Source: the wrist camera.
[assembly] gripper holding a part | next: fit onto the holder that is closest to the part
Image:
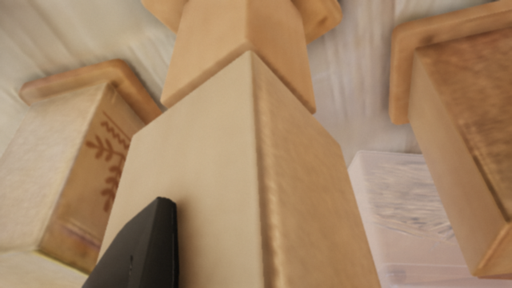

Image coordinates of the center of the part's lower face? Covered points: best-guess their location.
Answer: (240, 141)
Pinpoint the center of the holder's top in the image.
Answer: (239, 108)
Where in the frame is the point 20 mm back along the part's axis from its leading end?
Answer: (241, 200)
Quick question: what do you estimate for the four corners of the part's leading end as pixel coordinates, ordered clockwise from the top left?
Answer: (130, 136), (250, 47), (342, 145), (233, 200)
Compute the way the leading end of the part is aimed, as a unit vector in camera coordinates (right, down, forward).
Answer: [-0.05, -0.73, 0.68]
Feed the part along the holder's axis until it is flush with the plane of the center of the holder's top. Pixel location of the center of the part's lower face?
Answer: (240, 129)
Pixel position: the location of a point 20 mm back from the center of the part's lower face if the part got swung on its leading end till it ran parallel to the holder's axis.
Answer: (238, 202)
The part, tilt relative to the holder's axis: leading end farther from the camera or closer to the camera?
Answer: farther
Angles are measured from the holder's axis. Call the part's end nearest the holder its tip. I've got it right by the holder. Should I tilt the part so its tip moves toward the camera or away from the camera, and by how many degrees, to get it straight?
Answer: Tip toward the camera, 3°
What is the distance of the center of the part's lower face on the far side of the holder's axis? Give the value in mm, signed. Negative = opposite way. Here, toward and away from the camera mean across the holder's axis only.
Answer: 9
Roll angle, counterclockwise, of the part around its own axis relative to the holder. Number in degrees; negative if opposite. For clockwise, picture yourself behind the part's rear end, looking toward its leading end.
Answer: -1
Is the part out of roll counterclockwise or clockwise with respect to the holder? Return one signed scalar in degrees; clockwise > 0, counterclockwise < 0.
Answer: 1
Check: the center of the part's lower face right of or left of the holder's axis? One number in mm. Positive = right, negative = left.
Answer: 0
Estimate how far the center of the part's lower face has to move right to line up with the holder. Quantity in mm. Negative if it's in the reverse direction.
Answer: 0
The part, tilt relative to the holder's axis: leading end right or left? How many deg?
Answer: 2° left
